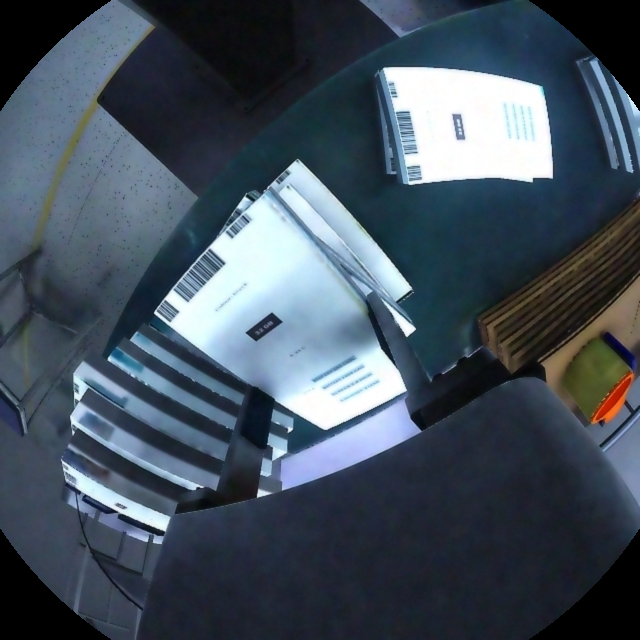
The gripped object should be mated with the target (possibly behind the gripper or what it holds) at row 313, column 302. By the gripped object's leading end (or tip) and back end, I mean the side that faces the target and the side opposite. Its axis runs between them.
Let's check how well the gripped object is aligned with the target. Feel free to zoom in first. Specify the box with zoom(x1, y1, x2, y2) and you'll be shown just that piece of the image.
zoom(150, 90, 500, 440)
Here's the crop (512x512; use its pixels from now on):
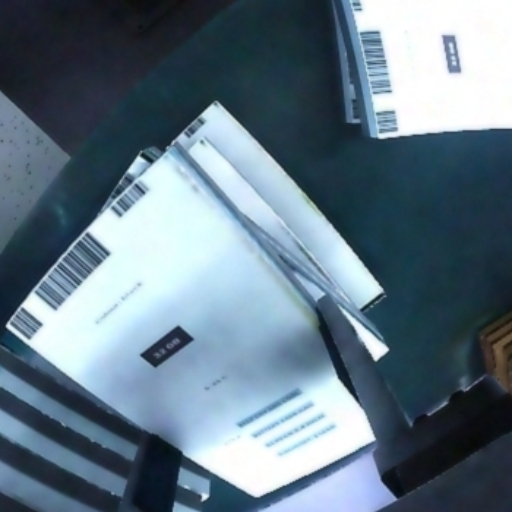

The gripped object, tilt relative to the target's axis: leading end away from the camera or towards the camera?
towards

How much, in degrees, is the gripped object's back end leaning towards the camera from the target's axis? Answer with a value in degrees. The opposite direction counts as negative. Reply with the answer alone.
-4

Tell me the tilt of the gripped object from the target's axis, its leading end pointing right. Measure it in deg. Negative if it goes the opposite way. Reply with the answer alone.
-1

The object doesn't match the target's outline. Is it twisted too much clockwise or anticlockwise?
clockwise

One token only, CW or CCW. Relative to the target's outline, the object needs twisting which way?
CCW

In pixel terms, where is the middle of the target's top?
(222, 327)

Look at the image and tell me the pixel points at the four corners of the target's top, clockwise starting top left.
(141, 149), (390, 349), (278, 443), (45, 304)

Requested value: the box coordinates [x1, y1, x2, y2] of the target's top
[45, 149, 390, 443]

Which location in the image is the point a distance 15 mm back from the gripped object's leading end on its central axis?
(225, 371)

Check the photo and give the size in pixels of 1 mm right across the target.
2.1

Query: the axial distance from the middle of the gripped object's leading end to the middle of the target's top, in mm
18.1

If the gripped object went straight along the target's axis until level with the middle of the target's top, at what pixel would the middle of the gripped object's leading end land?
(224, 326)
